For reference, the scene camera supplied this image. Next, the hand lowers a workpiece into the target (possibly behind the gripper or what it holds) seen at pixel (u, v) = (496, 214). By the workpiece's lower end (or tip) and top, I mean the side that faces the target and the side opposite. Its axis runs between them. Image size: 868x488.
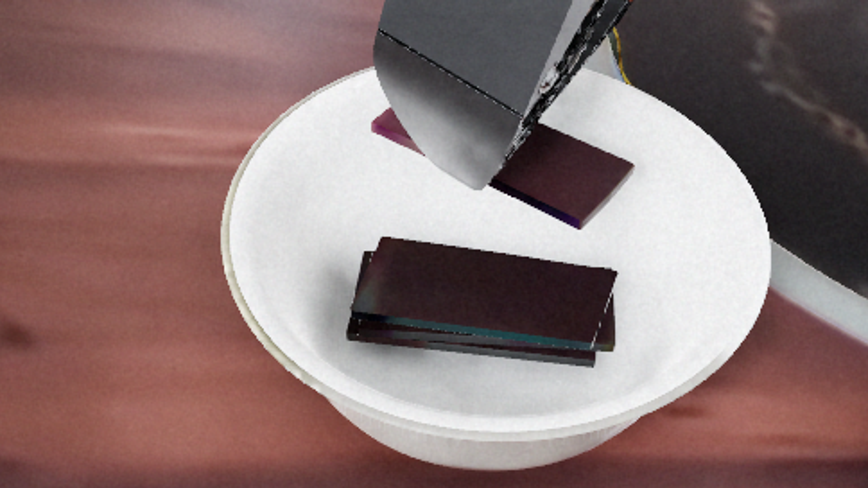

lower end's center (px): (501, 151)
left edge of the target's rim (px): (246, 192)
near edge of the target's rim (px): (478, 417)
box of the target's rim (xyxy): [246, 63, 745, 417]
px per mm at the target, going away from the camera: 3.4
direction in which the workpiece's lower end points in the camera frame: [-0.07, 0.65, 0.76]
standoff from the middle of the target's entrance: 3 mm
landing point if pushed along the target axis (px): (500, 163)
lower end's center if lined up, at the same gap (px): (497, 202)
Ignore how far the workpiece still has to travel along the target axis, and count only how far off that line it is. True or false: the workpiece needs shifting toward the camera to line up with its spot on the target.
True
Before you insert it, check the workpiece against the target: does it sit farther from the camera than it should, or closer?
Farther
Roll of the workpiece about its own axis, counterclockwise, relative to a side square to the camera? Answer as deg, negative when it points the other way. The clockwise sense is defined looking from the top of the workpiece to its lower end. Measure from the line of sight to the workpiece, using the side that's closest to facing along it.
-28
